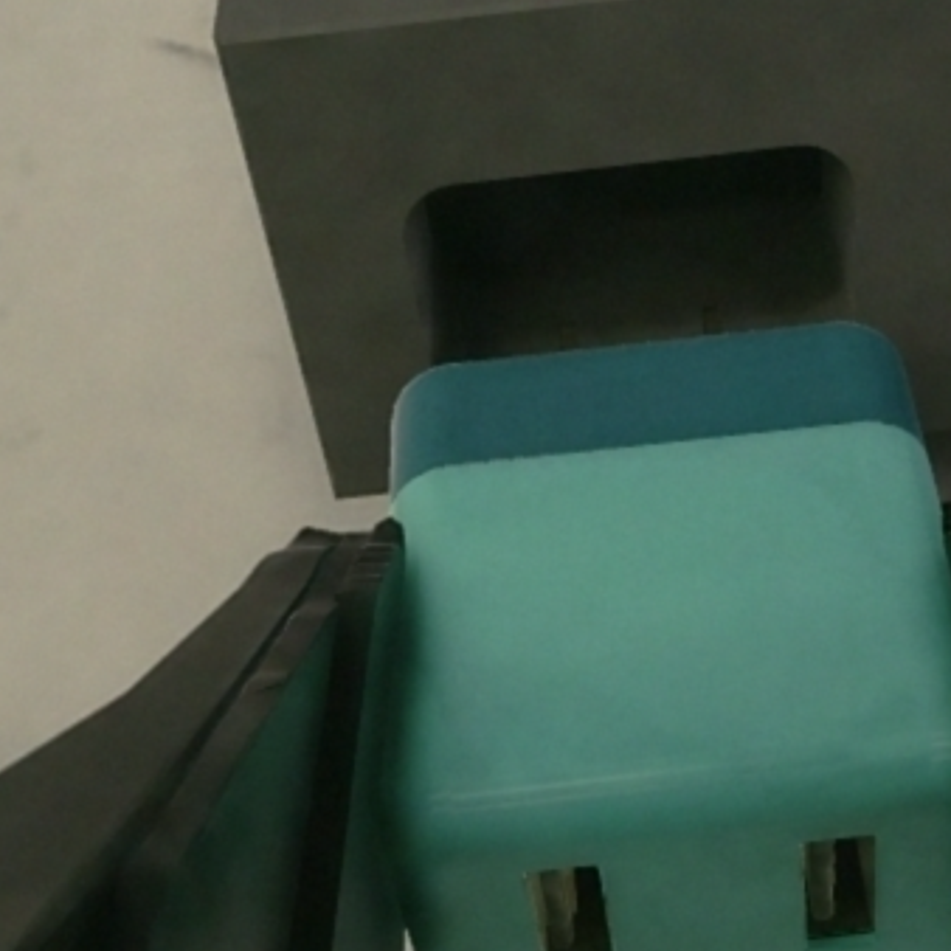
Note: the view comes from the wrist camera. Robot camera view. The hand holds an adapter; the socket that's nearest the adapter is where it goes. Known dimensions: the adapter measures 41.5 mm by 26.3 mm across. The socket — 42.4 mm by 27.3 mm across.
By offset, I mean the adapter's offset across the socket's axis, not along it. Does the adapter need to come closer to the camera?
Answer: No.
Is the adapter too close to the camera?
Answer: Yes.
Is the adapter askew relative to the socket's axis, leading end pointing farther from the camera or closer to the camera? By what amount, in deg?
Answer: 0°
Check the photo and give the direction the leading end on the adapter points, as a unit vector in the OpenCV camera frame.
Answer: [-0.07, -0.67, 0.74]
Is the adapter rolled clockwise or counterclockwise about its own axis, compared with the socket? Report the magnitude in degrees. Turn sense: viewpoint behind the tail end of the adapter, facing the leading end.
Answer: 0°
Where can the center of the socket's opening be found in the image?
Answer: (636, 281)
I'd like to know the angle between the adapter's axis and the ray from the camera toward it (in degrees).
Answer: 39
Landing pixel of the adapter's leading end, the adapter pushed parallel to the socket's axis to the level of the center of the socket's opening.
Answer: (630, 247)
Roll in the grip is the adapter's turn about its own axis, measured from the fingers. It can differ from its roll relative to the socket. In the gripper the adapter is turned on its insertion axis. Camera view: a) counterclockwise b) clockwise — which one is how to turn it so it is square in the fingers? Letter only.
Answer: b
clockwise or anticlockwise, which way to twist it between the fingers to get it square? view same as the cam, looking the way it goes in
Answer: clockwise
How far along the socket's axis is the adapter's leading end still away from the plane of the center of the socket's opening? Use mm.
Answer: 12.1 mm
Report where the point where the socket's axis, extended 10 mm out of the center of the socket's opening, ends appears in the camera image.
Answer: (645, 348)
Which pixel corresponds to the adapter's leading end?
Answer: (640, 328)
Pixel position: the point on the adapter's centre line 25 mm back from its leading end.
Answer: (662, 524)
